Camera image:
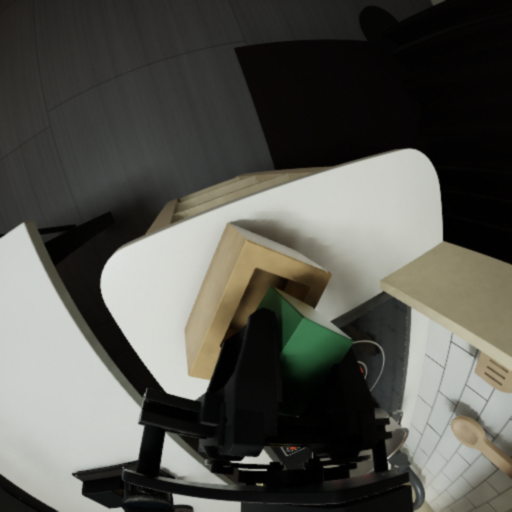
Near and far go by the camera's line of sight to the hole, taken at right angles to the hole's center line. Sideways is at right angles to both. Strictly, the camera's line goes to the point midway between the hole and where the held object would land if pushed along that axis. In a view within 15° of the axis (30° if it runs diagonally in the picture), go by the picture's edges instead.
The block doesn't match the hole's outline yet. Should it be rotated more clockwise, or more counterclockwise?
It should be rotated more counterclockwise.

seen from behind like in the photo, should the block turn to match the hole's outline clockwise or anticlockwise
anticlockwise

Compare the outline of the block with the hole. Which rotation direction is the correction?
Counterclockwise

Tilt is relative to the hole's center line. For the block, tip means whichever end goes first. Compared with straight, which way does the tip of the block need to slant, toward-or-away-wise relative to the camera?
Toward the camera

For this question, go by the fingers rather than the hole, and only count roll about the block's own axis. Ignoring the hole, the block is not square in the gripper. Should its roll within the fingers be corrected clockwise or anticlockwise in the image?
Anticlockwise

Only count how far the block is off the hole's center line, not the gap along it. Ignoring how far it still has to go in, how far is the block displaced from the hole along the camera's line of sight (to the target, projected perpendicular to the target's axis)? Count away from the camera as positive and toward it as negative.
+5 mm

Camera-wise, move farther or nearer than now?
Nearer

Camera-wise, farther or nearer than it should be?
Farther
